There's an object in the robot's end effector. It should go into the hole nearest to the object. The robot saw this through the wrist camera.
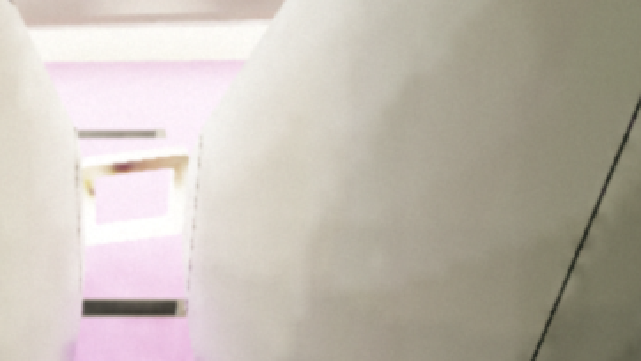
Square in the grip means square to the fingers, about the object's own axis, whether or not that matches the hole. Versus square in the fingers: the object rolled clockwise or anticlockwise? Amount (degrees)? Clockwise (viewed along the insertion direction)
anticlockwise, 13°
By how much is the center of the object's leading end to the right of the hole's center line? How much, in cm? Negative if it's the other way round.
0.16
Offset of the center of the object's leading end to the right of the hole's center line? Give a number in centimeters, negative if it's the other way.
0.16
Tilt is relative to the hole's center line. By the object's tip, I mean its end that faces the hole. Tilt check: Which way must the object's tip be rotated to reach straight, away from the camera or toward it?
The tip must be rotated 12° toward the camera.
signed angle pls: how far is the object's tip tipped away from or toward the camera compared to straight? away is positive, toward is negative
+12°
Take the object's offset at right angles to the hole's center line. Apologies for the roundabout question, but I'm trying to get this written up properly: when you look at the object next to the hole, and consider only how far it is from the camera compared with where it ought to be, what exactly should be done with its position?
Move it closer to the camera
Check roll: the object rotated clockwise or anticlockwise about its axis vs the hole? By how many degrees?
anticlockwise, 11°
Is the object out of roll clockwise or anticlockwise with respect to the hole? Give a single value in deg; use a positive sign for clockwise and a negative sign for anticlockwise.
-11
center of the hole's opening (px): (118, 307)
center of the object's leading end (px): (132, 235)
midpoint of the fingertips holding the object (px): (133, 145)
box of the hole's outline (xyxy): [59, 300, 178, 315]
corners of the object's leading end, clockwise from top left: (79, 237), (181, 224), (184, 232), (81, 246)
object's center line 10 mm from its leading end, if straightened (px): (133, 167)
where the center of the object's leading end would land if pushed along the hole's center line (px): (131, 281)
